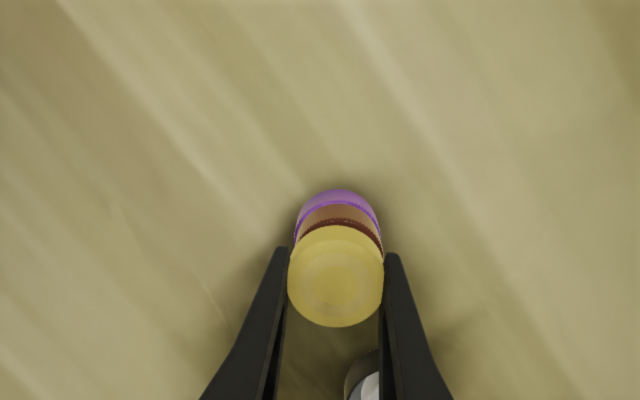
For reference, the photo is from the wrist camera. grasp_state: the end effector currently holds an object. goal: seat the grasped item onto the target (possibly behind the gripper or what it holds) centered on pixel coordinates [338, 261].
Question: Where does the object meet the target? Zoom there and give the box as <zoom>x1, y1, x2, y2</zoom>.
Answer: <zoom>220, 170, 420, 370</zoom>
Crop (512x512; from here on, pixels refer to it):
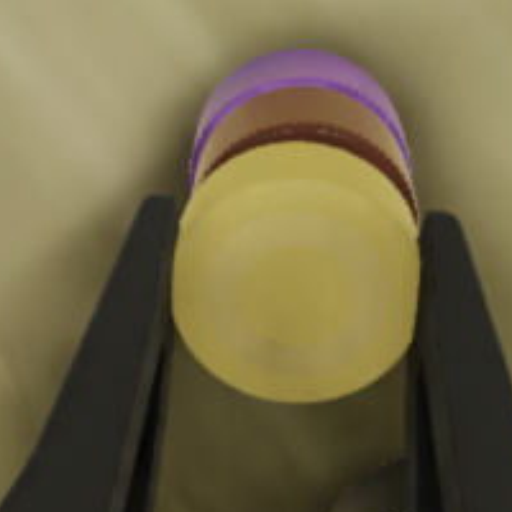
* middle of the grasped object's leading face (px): (297, 253)
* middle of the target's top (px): (303, 234)
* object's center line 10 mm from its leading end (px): (296, 295)
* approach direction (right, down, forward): [0.03, -0.27, 0.96]
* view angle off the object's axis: 28°
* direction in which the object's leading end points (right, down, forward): [0.05, -0.32, 0.95]
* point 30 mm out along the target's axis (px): (307, 356)
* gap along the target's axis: 4 mm
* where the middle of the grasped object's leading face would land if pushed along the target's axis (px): (297, 239)
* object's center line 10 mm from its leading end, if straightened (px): (298, 290)
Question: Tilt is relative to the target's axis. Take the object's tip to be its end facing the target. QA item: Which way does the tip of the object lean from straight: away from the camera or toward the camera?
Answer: The tip leans 3° toward the camera.
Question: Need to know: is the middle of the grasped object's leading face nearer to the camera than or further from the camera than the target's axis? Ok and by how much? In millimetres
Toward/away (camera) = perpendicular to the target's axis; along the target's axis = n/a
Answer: further, 1 mm
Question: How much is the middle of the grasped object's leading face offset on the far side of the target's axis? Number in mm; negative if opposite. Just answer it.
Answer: 1
